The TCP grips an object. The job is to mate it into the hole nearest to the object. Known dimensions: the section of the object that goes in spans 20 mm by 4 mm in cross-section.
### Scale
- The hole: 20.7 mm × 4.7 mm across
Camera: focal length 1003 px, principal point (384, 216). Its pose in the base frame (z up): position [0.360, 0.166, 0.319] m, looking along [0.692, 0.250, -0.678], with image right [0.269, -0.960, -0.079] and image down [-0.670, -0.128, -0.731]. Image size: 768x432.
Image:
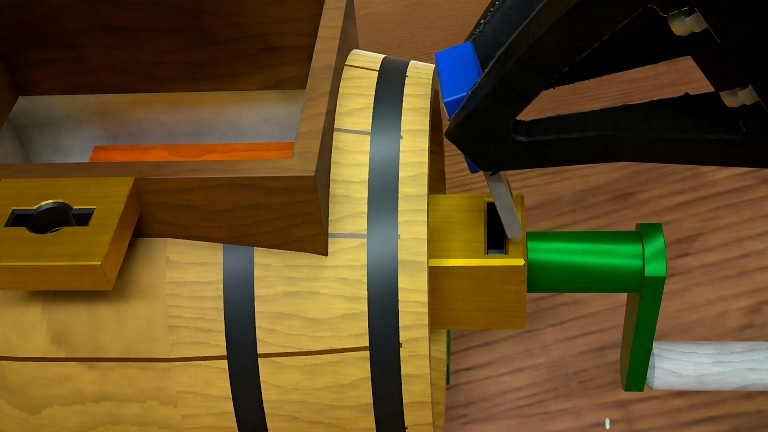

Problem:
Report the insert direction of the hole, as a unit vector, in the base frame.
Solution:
[0.00, 0.00, -1.00]

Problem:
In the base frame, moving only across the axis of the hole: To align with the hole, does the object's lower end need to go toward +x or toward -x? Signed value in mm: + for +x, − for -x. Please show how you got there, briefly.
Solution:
Move to the right ≈ -4.5 mm, along [0.18, -0.98, 0.00]
Move away from the viewer ≈ 0.1 mm, along [0.98, 0.18, 0.00]
x: -4.5 × 0.18 + 0.1 × 0.98 = -0.7 mm
Final answer: -0.7

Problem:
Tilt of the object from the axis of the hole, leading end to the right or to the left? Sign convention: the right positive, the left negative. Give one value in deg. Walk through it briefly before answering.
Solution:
Leading end at (512, 219)
50 mm back along its center line: (457, 71)
If it were straight, that would be at (514, 64)
The difference has a component of 56.9 px to the left
At about 4.24 px/mm, that's 56.9 / 4.24 = 13.4 mm
Its tail end leans asin(13.4 / 50) = 16° that way, so its leading end points to the right
Final answer: +16

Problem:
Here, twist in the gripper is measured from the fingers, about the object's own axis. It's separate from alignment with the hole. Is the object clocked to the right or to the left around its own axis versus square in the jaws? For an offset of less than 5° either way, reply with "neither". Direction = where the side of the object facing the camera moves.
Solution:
Right

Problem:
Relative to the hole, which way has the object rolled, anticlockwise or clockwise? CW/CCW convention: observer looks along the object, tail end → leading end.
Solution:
Anticlockwise

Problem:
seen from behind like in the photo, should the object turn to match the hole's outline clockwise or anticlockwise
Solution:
clockwise

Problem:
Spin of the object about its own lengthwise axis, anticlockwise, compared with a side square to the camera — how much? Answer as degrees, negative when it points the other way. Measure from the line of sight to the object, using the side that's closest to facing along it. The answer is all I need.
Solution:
-5
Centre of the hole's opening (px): (495, 225)
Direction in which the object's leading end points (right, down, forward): [0.34, 0.70, 0.62]
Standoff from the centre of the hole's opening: 2.4 mm
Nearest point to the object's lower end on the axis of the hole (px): (495, 218)
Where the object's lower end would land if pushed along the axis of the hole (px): (512, 225)
